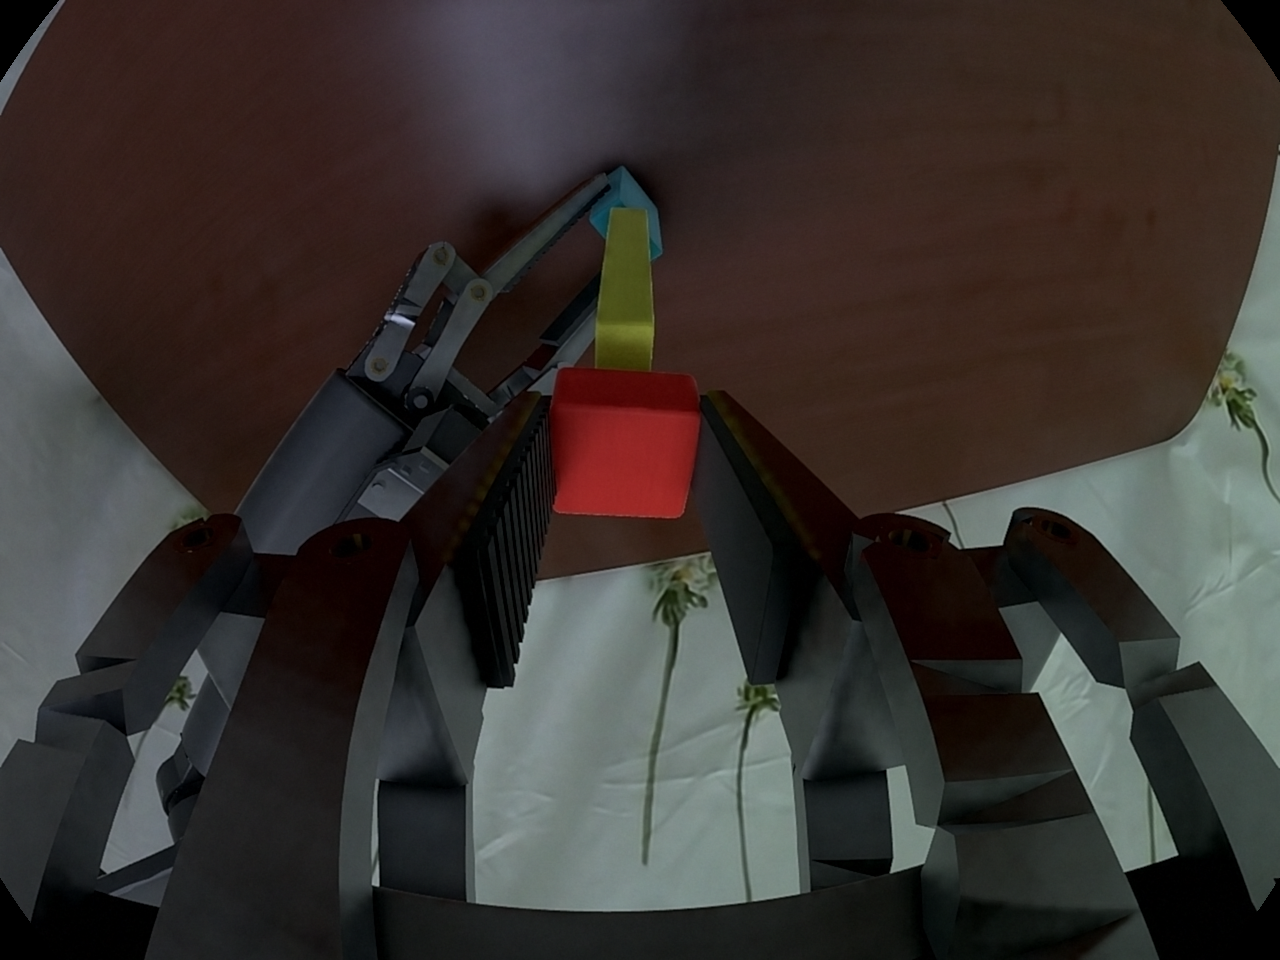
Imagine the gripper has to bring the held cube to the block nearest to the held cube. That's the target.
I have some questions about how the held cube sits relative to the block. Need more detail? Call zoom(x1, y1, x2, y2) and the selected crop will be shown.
zoom(490, 250, 750, 510)
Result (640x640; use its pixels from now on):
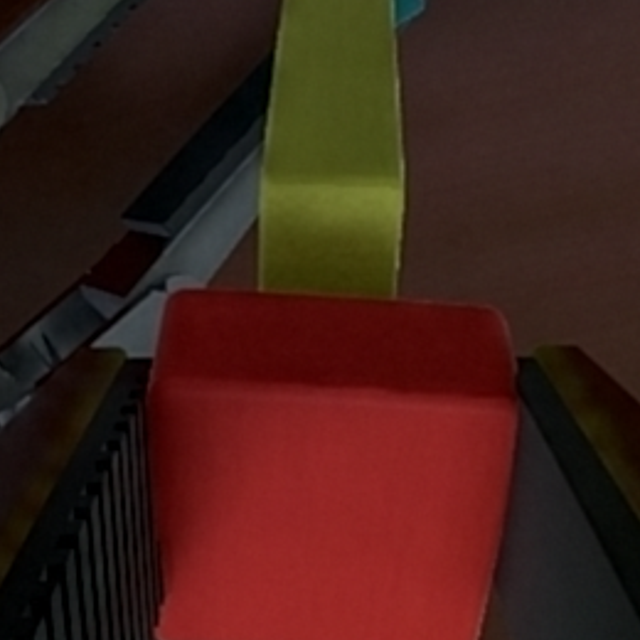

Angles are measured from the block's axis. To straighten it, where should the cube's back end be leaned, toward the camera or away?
It should be leaned away from the camera.

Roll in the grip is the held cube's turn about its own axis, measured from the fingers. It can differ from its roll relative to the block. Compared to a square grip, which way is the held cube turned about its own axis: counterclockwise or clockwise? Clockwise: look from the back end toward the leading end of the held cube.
clockwise

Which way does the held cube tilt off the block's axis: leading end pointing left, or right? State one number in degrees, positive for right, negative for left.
-0.8

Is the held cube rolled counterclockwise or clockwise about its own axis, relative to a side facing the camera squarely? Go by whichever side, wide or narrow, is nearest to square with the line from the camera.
clockwise

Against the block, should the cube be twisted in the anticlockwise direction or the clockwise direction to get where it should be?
anticlockwise

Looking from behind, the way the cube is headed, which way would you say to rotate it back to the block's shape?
Counterclockwise.

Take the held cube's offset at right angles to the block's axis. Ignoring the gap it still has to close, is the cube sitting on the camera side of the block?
No

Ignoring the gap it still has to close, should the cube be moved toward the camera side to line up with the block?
Yes
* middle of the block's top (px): (326, 309)
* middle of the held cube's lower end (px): (324, 427)
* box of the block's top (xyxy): [257, 183, 407, 420]
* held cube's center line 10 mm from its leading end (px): (325, 497)
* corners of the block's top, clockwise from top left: (258, 183), (407, 188), (386, 420), (257, 416)
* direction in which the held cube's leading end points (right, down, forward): [-0.03, -0.69, 0.73]
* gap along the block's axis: 12.6 mm
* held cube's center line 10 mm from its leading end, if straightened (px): (323, 503)
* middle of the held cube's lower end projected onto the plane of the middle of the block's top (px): (325, 344)
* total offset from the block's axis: 4.3 mm
